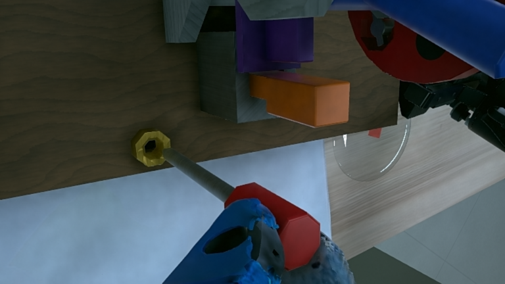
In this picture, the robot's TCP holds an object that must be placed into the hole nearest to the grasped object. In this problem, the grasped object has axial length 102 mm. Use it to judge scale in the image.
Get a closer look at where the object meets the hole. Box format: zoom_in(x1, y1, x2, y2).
zoom_in(110, 100, 210, 200)
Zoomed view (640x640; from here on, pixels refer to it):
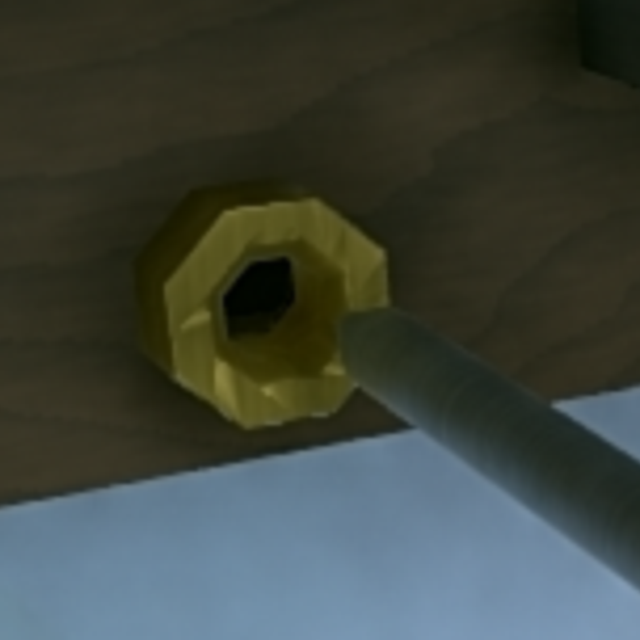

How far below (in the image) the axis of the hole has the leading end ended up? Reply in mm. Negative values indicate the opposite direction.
1.2
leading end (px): (348, 325)
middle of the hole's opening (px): (281, 313)
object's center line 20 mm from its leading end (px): (452, 396)
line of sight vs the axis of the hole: 22°
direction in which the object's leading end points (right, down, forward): [-0.51, -0.21, 0.83]
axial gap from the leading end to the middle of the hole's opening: 1.1 mm
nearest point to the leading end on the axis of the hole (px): (286, 316)
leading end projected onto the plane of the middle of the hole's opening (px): (343, 322)
